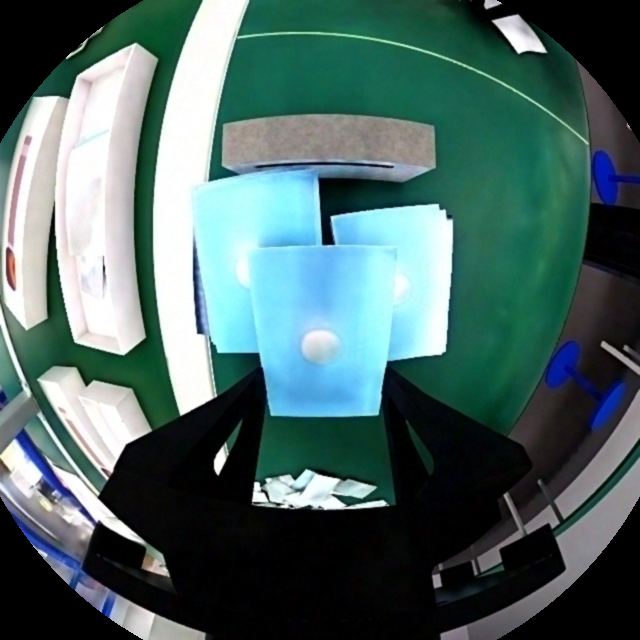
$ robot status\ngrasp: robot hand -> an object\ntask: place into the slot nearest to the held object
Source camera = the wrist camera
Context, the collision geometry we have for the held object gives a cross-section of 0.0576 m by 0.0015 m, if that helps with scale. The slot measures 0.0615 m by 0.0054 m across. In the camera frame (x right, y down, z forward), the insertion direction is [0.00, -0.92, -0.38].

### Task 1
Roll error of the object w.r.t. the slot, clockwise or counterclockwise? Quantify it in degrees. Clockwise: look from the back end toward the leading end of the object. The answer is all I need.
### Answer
0°
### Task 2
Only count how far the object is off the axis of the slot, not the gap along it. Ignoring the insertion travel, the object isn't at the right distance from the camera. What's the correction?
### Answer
Move it farther from the camera.
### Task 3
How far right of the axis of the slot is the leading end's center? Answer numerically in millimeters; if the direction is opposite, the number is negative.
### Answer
-0.7
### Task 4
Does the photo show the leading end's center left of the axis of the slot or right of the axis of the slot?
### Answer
Left
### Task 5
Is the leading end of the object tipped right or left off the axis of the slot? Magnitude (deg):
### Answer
Left, 1°
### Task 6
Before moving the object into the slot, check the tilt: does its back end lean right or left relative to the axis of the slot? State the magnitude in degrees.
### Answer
Right, 1°
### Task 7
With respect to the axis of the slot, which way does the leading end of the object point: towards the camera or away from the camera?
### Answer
Towards
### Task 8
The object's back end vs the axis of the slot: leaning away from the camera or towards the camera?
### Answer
Away
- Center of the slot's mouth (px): [323, 163]
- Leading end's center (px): [321, 245]
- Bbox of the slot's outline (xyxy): [252, 166, 395, 168]
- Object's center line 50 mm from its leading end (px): [323, 360]
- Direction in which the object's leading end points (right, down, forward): [-0.02, -0.91, -0.41]
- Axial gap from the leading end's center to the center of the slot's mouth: 35.5 mm
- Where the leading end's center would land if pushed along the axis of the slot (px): [321, 152]
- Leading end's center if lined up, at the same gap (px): [323, 241]
